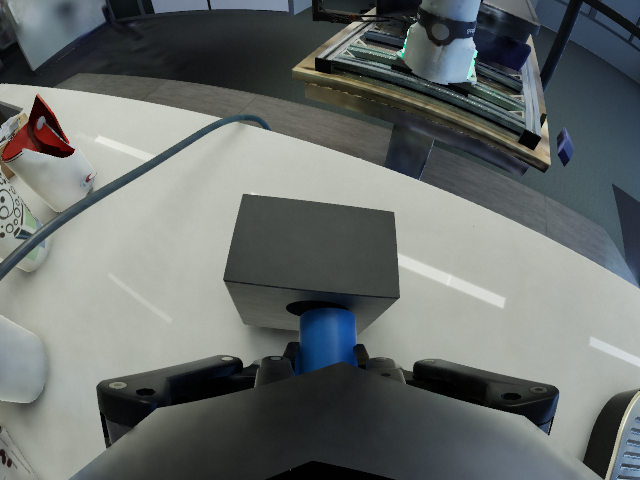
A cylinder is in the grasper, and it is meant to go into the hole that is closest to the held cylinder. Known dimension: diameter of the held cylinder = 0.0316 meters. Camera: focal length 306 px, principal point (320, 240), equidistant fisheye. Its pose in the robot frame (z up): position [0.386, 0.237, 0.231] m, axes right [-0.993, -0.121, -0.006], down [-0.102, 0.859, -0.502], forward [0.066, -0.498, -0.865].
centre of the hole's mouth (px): (317, 310)
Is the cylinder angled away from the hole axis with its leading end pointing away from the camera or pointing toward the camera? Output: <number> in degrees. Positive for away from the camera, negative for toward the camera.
5.8
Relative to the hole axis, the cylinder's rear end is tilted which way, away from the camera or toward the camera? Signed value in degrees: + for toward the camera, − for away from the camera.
5.8
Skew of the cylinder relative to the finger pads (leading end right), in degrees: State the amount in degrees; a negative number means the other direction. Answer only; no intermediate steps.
-0.8
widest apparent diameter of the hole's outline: 63 px
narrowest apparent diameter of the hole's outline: 18 px
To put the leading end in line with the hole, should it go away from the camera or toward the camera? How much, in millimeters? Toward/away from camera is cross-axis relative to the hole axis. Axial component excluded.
away, 2 mm
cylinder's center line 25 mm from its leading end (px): (327, 360)
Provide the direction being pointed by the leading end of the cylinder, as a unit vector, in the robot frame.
[0.12, -0.99, -0.10]
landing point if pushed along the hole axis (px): (327, 310)
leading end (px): (327, 317)
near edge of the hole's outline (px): (317, 300)
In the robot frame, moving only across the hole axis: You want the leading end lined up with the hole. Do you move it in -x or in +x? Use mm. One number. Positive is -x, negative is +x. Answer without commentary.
-6
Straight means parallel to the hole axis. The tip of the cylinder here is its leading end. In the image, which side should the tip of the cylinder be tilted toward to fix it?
Right
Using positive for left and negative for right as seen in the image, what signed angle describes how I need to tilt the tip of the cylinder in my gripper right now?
-3.3°
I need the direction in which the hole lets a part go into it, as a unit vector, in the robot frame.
[0.06, -1.00, 0.00]
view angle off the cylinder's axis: 68.7 deg
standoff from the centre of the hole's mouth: 5 mm
